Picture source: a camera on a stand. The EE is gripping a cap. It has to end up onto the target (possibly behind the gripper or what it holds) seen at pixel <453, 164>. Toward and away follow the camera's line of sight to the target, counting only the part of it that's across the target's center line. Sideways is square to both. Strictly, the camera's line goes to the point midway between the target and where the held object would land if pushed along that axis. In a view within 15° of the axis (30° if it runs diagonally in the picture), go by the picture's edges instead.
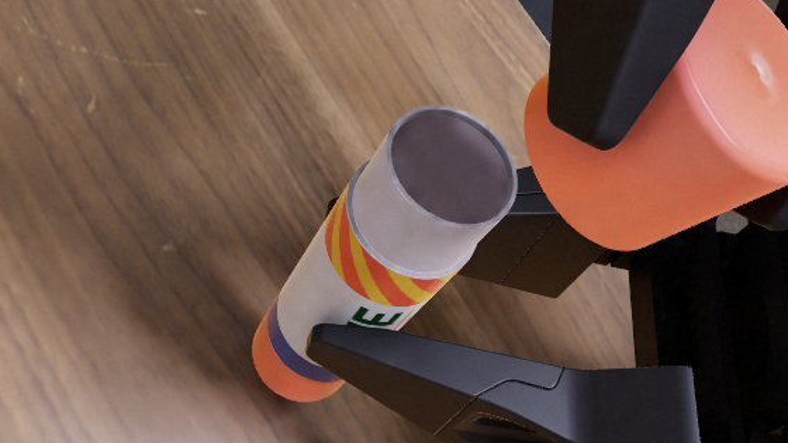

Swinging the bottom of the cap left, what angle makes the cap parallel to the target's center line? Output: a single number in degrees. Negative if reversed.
-12
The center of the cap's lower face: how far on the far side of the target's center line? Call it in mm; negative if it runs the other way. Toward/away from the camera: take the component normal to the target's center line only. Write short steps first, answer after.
Bottom at [599, 157], target at [453, 164]
Gap along the axis ≈ 28.4 mm
Pushed straight on, it lands at [504, 247]
Its miss has a component of 27.7 px towards the camera
Scale that way ≈ 4.58 px/mm
Offset = 27.7 / 4.58 = 6.0 mm
Final answer: -6.0
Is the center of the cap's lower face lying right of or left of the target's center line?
right
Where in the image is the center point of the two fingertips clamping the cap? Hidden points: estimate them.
[674, 183]
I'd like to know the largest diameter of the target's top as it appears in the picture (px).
144 px
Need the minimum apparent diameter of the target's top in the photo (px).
109 px
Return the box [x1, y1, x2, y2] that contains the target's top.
[386, 104, 518, 229]
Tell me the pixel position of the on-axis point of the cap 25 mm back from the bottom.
[756, 70]
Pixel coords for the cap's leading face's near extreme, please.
[557, 212]
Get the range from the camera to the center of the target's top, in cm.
14.6 cm
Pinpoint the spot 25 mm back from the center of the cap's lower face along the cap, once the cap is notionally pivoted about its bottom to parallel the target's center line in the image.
[721, 41]
